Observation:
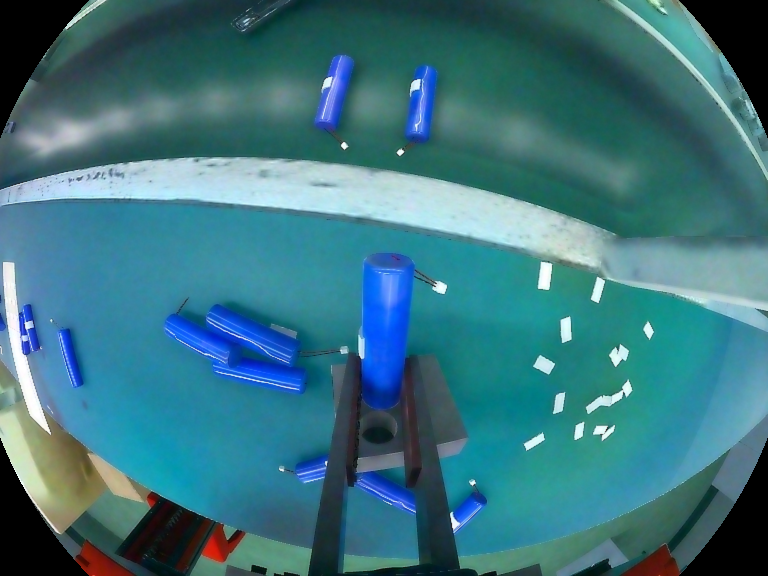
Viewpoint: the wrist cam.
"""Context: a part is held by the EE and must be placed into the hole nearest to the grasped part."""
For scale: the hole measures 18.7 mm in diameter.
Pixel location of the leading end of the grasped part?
(381, 396)

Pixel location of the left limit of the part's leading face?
(361, 395)

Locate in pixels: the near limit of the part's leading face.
(380, 411)

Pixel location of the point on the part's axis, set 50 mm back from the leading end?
(387, 303)

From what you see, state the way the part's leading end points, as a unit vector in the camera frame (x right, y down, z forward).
[-0.05, 0.91, 0.42]

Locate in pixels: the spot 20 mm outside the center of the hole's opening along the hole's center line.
(379, 406)

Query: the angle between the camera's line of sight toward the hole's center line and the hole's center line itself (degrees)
27 degrees

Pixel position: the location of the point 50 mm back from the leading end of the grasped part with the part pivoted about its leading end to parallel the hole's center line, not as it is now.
(385, 316)

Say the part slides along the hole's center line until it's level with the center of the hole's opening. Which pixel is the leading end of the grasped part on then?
(380, 410)

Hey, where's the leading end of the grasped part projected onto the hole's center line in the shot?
(378, 414)

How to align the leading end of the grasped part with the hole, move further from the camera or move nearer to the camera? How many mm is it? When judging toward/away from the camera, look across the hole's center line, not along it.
Nearer, 9.6 mm

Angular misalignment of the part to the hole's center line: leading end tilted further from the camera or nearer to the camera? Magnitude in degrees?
Nearer, 10 degrees

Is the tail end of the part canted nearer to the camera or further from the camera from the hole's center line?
Further
